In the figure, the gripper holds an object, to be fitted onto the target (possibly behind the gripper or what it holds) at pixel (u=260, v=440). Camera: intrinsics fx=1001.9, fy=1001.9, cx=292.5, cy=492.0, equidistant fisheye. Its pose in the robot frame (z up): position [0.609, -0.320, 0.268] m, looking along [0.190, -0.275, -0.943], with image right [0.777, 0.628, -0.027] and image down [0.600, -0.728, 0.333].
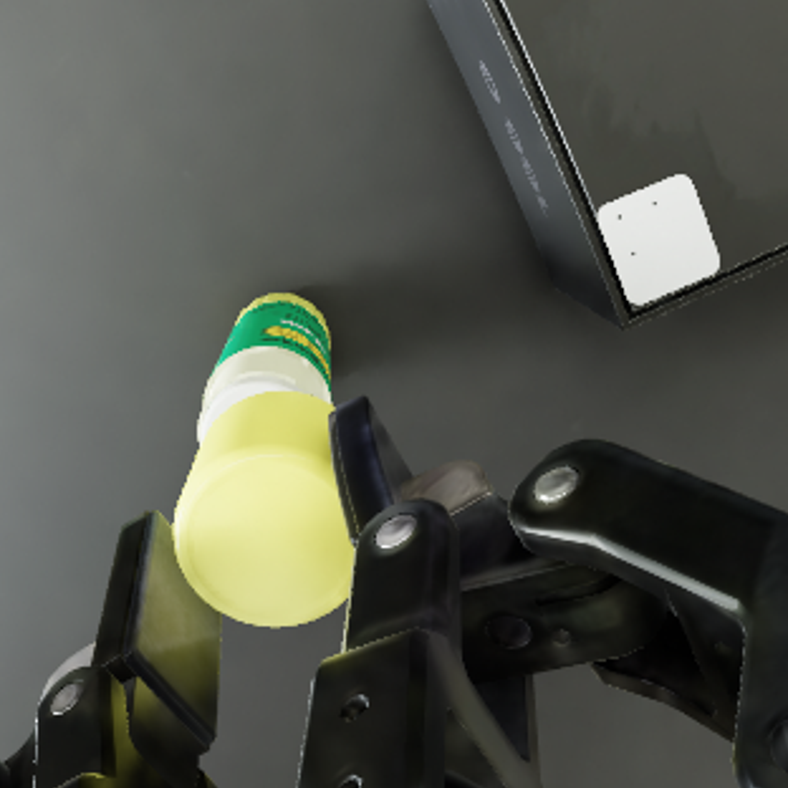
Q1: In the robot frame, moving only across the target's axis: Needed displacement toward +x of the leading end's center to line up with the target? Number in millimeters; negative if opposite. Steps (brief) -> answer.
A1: Move to the right ≈ -5.2 mm, along [0.87, 0.50, 0.00]
Move away from the viewer ≈ 3.2 mm, along [0.50, -0.87, 0.00]
x: -5.2 × 0.87 + 3.2 × 0.5 = -2.9 mm
Answer: -2.9

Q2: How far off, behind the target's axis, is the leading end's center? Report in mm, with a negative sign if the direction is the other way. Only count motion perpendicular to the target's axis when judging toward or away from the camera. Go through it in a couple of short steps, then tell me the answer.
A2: Leading end at (283,473), target at (260,440)
Gap along the axis ≈ 28.3 mm
Pushed straight on, it lands at (288,429)
Its miss has a component of 15.0 px toward the viewer
Scale that way ≈ 4.69 px/mm
Offset = 15.0 / 4.69 = 3.2 mm
Answer: -3.2

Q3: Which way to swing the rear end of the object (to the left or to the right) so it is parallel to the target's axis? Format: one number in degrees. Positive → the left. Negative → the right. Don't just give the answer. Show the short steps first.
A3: Leading end at (283,473)
20 mm back along its center line: (275,519)
If it were straight, that would be at (278,513)
The difference has a component of 2.4 px to the left
At about 6.31 px/mm, that's 2.4 / 6.31 = 0.4 mm
Its rear end leans asin(0.4 / 20) = 1° that way, so its leading end points to the right
Answer: -1

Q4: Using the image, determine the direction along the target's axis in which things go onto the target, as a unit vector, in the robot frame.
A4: [0.00, 0.00, -1.00]

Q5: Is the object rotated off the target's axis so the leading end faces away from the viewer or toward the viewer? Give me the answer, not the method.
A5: toward

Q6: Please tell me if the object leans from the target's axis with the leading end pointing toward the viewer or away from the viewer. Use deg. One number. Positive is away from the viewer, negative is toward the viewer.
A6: -3

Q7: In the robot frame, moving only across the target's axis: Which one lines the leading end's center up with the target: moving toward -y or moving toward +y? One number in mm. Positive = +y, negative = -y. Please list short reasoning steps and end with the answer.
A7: Move to the right ≈ -5.2 mm, along [0.87, 0.50, 0.00]
Move away from the viewer ≈ 3.2 mm, along [0.50, -0.87, 0.00]
y: -5.2 × 0.5 + 3.2 × -0.87 = -5.4 mm
Answer: -5.4

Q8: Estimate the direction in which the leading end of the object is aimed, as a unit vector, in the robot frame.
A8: [-0.01, 0.05, -1.00]

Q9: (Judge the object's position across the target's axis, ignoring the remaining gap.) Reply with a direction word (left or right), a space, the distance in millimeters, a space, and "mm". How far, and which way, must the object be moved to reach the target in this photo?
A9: left 5.2 mm

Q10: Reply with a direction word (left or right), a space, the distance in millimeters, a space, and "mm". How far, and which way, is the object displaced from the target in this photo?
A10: right 5.2 mm

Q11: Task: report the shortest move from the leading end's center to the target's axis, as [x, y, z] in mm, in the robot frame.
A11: [-2.9, -5.4, 0.0]

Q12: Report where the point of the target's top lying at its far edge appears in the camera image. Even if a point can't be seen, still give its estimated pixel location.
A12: (252,497)

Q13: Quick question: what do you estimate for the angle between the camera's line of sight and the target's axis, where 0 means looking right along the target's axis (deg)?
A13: 17

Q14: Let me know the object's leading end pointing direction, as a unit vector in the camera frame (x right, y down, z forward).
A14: [0.05, -0.38, 0.92]

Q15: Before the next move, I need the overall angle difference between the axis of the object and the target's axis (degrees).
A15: 3
